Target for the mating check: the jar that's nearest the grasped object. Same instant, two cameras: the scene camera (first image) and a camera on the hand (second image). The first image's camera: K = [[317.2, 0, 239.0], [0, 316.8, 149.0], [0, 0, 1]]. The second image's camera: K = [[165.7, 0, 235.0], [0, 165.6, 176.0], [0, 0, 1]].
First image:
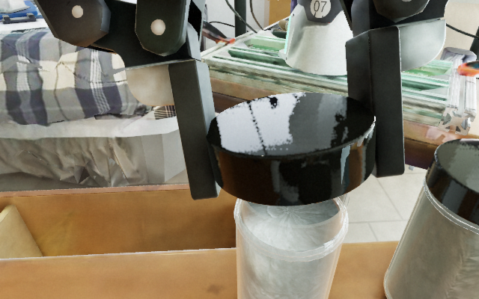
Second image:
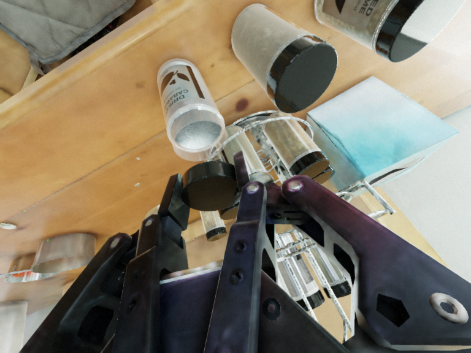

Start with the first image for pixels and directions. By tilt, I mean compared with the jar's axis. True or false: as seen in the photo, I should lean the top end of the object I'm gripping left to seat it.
False
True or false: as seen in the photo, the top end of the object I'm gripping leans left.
True
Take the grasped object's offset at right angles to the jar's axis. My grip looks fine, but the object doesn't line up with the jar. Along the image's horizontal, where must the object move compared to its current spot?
To the right of it.
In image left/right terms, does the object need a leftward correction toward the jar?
No
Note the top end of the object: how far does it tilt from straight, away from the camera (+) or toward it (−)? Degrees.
7°
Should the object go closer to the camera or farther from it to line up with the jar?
Farther
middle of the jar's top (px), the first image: [292, 186]
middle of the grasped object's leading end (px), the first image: [289, 158]
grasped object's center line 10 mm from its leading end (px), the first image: [287, 126]
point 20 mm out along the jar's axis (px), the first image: [298, 140]
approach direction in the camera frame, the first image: [0.01, 0.82, 0.57]
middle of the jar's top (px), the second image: [201, 142]
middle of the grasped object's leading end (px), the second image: [212, 181]
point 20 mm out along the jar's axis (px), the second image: [208, 163]
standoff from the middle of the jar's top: 24.2 mm
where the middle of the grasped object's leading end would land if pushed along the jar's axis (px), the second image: [204, 157]
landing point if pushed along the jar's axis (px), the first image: [283, 218]
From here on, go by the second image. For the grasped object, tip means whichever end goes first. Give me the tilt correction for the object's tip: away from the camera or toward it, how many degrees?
Toward the camera, 6°
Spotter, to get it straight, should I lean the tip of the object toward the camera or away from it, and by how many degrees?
Toward the camera, 6°
